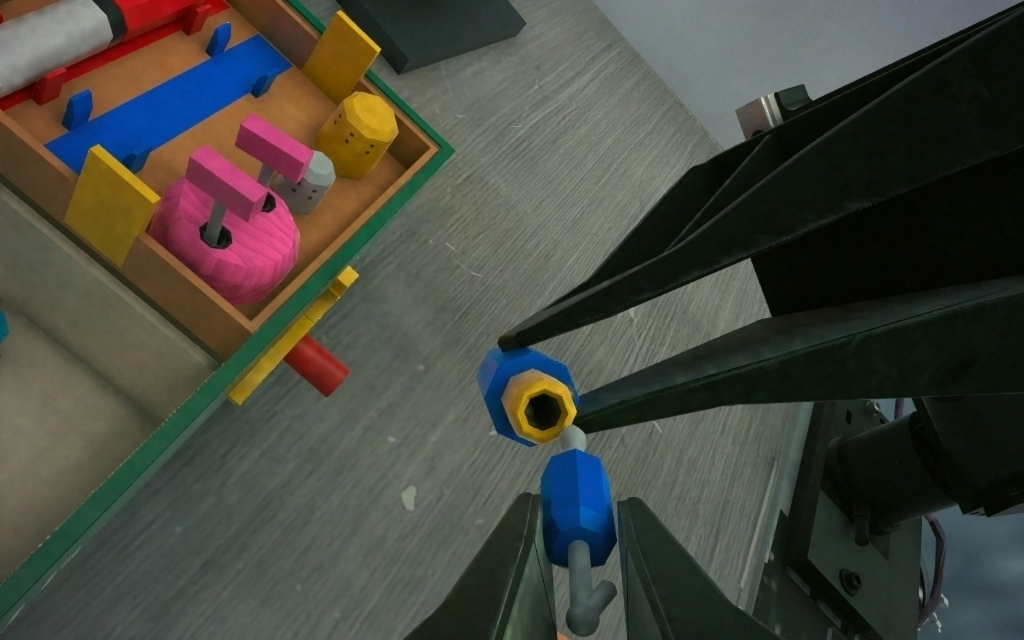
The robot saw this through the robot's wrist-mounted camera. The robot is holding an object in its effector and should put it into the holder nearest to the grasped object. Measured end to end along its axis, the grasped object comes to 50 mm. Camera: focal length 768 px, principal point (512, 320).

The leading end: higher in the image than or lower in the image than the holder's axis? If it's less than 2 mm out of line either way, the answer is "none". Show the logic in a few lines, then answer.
Leading end at (571, 428), holder at (544, 412)
Gap along the axis ≈ 1.3 mm
Pushed straight in, it lands at (570, 427)
Its miss has a component of 14.8 px down in the image
Scale that way ≈ 5.93 px/mm
Offset = 14.8 / 5.93 = 2.5 mm
So: lower
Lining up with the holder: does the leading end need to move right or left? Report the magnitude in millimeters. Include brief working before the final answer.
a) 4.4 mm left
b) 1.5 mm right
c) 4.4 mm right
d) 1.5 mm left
Leading end at (571, 428), holder at (544, 412)
Gap along the axis ≈ 1.3 mm
Pushed straight in, it lands at (570, 427)
Its miss has a component of 26.4 px right
Scale that way ≈ 5.94 px/mm
Offset = 26.4 / 5.94 = 4.4 mm
So: a
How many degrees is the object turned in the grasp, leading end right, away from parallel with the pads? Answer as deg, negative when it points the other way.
0
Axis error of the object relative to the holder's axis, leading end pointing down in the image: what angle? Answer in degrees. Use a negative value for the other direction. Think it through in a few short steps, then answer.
Leading end at (571, 428)
30 mm back along its center line: (577, 526)
If it were straight, that would be at (605, 474)
The difference has a component of 54.1 px down in the image
At about 7.72 px/mm, that's 54.1 / 7.72 = 7.0 mm
Its back end leans asin(7.0 / 30) = 13° that way, so its leading end points up in the image
So: -13
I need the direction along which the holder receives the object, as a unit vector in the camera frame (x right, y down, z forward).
[-0.07, -0.05, 1.00]
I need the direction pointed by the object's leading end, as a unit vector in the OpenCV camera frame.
[0.05, -0.28, 0.96]
